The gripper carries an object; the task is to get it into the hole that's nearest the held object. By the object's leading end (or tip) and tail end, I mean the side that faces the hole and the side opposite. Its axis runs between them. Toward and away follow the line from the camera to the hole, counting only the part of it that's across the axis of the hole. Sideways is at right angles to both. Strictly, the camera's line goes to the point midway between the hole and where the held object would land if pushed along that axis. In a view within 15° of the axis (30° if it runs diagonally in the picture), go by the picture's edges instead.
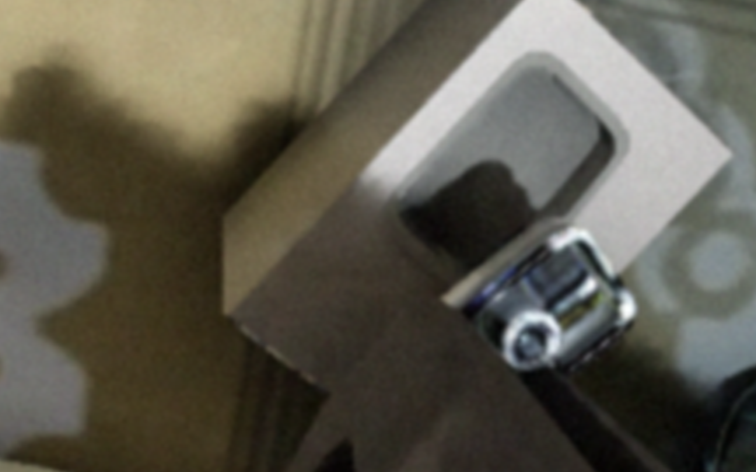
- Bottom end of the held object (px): [499, 322]
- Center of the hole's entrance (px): [510, 179]
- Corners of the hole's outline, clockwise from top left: [533, 54], [631, 146], [487, 298], [384, 212]
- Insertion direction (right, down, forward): [-0.20, -0.25, 0.95]
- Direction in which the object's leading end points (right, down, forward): [-0.31, -0.14, 0.94]
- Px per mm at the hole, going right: 9.8
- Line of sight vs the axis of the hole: 21°
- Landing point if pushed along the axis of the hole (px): [448, 219]
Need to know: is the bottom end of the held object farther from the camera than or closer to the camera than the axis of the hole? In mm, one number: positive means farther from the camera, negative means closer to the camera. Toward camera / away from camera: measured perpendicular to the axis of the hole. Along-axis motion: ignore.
0.5
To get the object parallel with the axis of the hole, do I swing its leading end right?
Yes
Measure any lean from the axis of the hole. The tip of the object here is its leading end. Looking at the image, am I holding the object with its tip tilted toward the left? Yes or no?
Yes
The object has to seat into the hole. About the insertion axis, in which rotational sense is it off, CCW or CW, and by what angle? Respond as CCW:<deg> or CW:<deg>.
CW:13
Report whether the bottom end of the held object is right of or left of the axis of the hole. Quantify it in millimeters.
Left, 7.5 mm
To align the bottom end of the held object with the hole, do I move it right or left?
Right
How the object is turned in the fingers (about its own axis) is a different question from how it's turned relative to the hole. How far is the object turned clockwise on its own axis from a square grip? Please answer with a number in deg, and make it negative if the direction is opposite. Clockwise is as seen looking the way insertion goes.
20
